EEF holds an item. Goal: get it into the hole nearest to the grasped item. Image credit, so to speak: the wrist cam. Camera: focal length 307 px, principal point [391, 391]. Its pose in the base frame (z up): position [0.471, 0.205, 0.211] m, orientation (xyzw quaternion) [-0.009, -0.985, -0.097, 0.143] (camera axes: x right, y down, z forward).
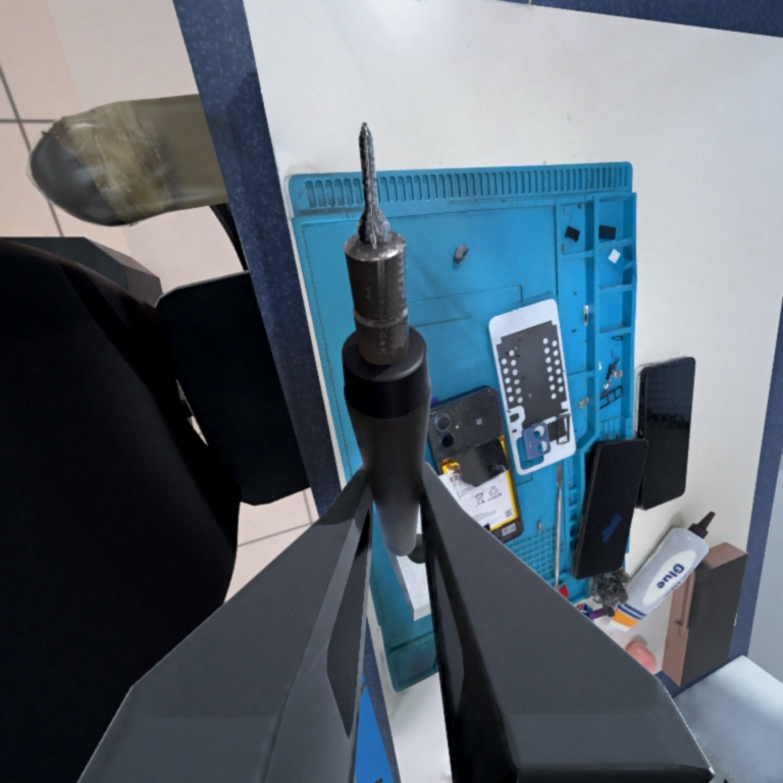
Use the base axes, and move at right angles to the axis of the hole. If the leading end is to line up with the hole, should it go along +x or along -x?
-x
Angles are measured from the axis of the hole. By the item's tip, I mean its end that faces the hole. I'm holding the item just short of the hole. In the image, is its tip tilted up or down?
Up
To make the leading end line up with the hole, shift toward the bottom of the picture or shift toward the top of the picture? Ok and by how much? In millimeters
Up, 3.9 mm
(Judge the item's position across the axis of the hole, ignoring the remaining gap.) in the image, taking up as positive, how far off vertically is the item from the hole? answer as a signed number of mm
-3.9 mm
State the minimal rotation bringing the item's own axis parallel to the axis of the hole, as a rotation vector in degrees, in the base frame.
[4, 1, -1]
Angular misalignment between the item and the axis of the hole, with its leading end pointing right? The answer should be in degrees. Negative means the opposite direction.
-0.8
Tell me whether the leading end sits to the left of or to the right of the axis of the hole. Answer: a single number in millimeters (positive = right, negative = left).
-10.6
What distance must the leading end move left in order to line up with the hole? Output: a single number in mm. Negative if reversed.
-10.6
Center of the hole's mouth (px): [419, 548]
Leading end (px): [400, 540]
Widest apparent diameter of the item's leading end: 33 px
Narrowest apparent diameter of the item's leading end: 30 px
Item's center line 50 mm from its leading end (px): [398, 513]
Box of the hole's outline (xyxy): [405, 533, 433, 563]
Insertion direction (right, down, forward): [0.06, 0.67, 0.74]
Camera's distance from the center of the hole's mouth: 21.8 cm
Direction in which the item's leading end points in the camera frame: [0.04, 0.61, 0.79]
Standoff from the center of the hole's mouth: 29.9 mm
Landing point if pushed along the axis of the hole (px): [402, 555]
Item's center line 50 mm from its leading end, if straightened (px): [396, 503]
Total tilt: 4.6 deg
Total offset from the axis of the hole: 11.3 mm
